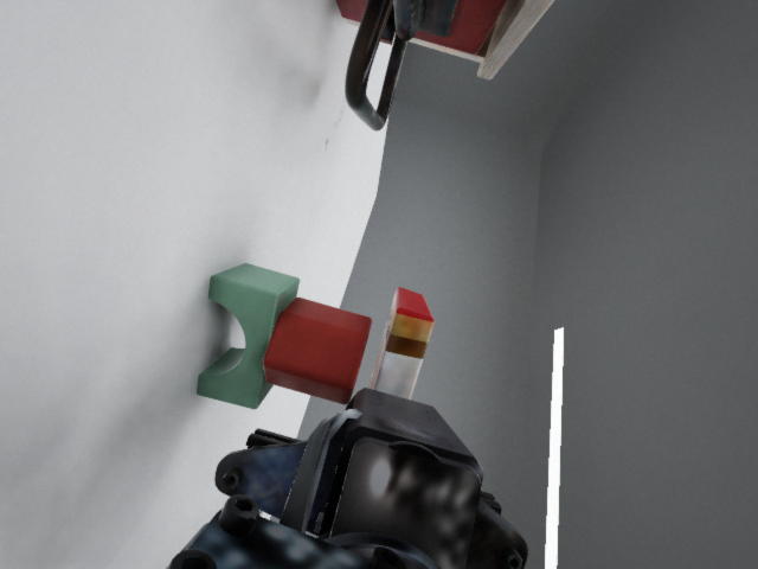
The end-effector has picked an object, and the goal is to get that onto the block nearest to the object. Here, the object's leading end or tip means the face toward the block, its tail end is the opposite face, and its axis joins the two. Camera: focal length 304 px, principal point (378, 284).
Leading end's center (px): (376, 364)
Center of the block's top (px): (361, 359)
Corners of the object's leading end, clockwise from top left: (396, 284), (396, 308), (351, 464), (363, 401)
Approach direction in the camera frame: [-0.96, -0.27, 0.00]
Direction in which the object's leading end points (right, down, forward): [-0.96, -0.26, 0.01]
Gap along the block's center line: 8.2 mm
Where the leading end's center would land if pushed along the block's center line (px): (361, 360)
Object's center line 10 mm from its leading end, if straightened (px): (395, 370)
